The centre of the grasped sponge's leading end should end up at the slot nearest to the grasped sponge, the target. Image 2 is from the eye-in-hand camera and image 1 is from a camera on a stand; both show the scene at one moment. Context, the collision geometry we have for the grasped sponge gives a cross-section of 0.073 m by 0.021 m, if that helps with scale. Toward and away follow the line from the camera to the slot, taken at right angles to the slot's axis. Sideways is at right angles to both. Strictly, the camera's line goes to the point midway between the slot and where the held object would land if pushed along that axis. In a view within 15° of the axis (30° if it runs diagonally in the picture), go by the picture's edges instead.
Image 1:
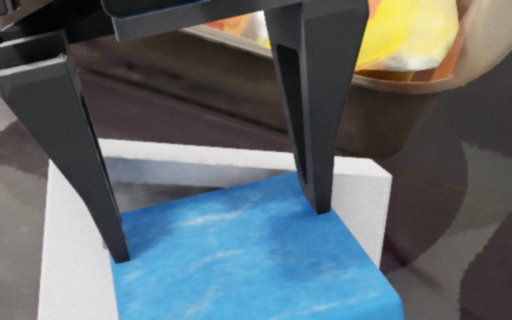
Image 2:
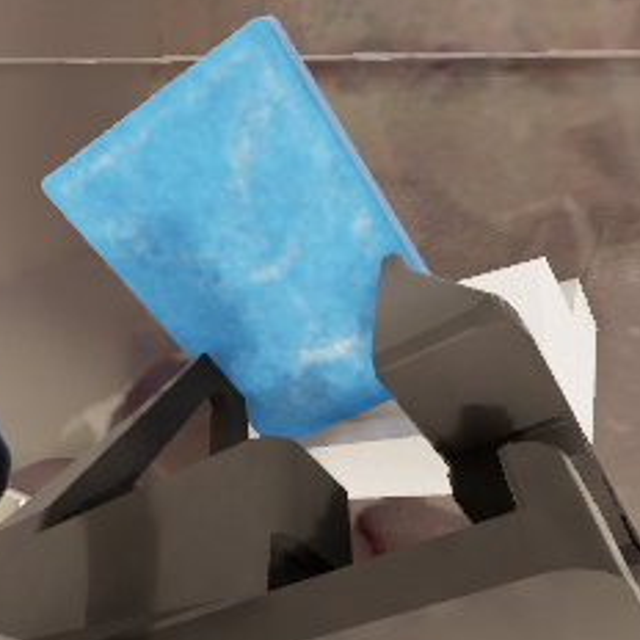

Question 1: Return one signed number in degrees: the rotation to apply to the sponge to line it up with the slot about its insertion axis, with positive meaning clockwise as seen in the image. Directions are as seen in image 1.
18

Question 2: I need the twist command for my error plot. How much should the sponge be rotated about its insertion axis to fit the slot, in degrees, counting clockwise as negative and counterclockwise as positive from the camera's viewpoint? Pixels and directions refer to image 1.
-18°

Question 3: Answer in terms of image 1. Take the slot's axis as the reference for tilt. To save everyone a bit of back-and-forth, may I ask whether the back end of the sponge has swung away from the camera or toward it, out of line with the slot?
Away

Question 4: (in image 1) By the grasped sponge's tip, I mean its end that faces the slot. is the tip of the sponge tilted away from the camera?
no

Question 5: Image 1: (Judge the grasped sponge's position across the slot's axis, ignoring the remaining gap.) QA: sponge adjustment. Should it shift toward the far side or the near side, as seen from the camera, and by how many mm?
Far side, 2.3 mm

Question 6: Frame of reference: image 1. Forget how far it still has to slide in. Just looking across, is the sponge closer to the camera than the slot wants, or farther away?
closer

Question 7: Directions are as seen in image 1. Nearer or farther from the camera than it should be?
nearer
